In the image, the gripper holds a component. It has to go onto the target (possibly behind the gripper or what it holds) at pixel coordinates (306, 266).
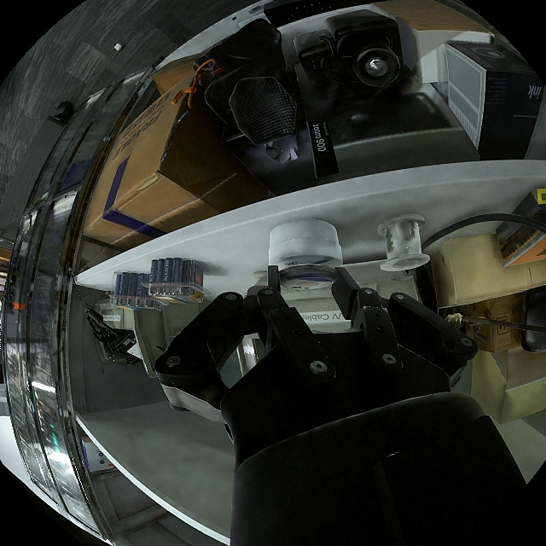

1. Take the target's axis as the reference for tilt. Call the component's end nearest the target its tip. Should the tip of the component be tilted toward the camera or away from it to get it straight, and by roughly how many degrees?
Toward the camera, 2°

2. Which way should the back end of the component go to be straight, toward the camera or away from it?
Away from the camera, by 2°.

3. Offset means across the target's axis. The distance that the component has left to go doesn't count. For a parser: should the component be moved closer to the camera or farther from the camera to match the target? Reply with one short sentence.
It should be moved farther from the camera.

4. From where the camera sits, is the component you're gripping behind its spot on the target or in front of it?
In front
